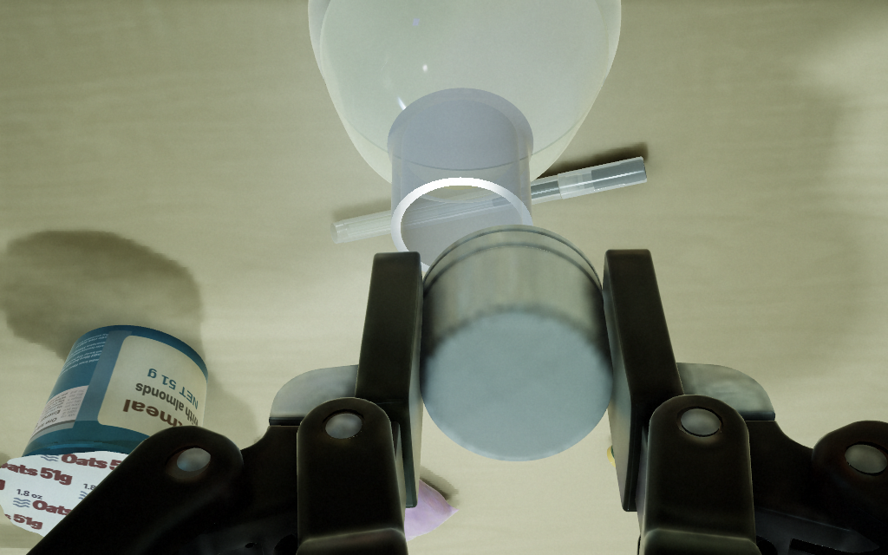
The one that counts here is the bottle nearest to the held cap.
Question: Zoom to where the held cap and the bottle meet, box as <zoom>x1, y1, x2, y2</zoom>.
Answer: <zoom>360, 40, 800, 480</zoom>
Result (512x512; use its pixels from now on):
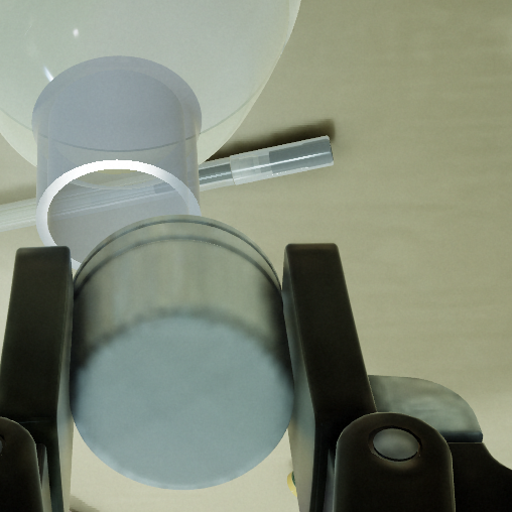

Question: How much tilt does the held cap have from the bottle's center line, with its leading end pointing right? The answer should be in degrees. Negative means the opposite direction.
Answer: 0

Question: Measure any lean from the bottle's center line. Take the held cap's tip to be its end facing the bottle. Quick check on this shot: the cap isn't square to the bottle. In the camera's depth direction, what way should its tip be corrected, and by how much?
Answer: Toward the camera, 18°

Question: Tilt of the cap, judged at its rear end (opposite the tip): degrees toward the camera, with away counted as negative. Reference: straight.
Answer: 18°

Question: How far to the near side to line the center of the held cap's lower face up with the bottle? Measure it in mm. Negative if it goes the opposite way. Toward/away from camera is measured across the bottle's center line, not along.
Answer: 6.3

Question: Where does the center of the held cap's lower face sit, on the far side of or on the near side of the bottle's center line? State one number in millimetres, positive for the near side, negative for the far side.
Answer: -6.3
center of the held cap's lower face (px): [174, 307]
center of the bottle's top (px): [119, 222]
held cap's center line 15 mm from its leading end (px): [176, 364]
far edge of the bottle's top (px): [121, 279]
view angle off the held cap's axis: 31°
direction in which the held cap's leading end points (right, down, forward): [0.04, -0.49, 0.87]
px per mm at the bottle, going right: 6.7
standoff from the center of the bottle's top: 11.5 mm
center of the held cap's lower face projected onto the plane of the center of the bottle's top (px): [172, 251]
